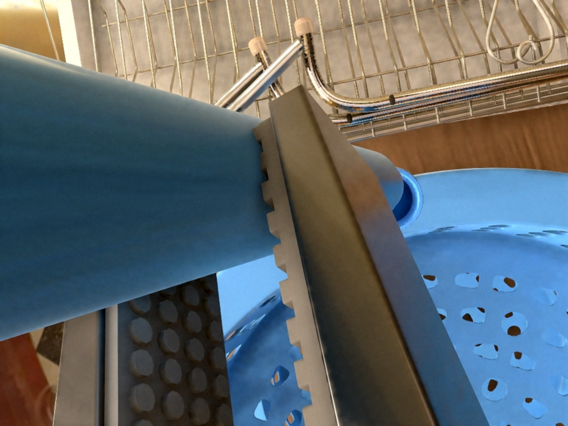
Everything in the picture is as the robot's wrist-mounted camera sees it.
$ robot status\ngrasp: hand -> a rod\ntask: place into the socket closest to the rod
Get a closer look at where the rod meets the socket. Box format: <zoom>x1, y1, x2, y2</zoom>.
<zoom>290, 120, 430, 260</zoom>
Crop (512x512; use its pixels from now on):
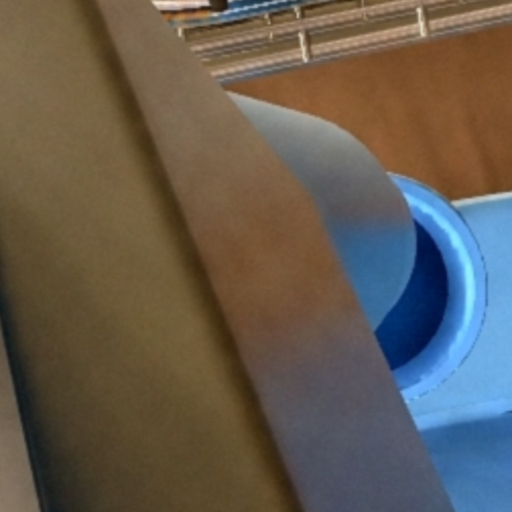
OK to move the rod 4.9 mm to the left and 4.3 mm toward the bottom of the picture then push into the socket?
No. That move goes the wrong way. Tilt the rod's tail end 12° to the right, pivoting on its leading end. Shift the rod 4.9 mm to the right and 4.3 mm toward the bottom of the picture. Then slide it straight in.
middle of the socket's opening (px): (366, 291)
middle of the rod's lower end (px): (317, 243)
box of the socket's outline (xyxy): [263, 189, 471, 393]
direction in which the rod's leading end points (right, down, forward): [0.36, -0.05, 0.93]
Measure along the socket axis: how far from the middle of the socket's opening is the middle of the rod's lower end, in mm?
Hard to tell from nearly end-on: about 4 to 25 mm. A side view would settle it.
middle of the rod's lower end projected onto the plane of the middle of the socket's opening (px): (314, 245)
